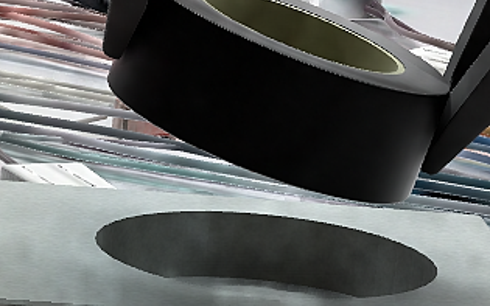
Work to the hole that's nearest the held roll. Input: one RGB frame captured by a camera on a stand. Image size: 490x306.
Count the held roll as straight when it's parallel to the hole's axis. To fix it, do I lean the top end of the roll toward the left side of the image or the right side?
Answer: Left side
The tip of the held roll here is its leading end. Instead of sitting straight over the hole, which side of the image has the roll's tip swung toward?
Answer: Left
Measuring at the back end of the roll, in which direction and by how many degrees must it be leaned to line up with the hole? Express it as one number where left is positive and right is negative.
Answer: +15°
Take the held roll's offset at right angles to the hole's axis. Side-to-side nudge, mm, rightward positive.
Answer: 3.6 mm
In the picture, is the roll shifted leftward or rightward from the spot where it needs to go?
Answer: It's shifted leftward.
